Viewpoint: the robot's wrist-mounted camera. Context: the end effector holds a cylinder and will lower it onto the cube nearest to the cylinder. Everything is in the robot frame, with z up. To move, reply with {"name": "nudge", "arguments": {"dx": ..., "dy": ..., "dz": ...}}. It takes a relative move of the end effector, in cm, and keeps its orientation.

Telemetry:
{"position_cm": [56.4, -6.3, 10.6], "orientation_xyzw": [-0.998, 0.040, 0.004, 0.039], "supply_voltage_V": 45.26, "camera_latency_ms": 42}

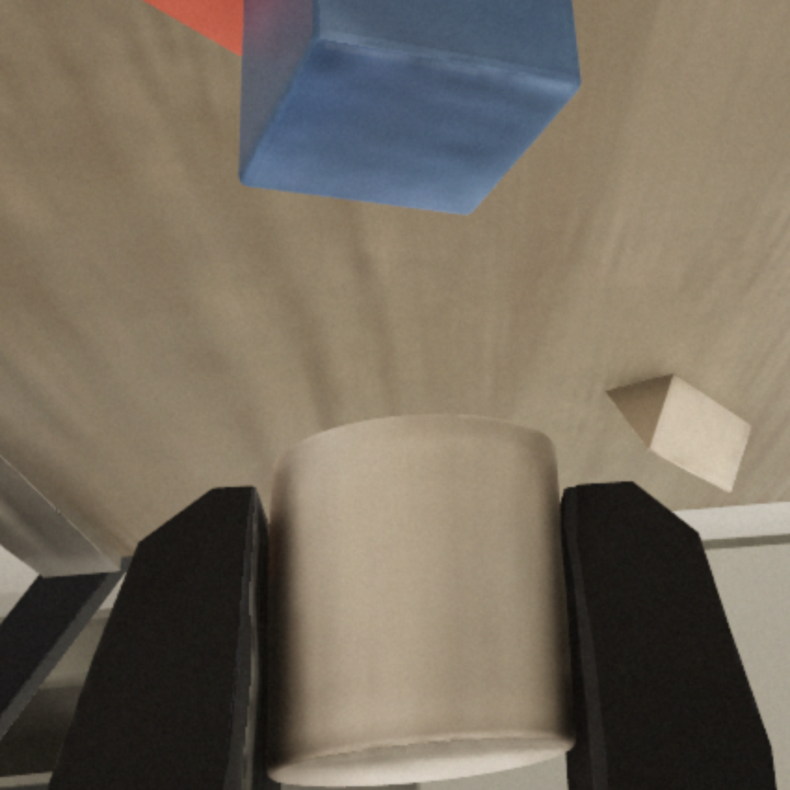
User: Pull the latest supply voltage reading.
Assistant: 45.26 V

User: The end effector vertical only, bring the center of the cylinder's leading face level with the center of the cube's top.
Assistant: {"name": "nudge", "arguments": {"dx": 0.0, "dy": 0.0, "dz": -3.2}}

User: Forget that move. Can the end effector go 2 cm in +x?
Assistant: {"name": "nudge", "arguments": {"dx": 2.0, "dy": 0.0, "dz": 0.0}}
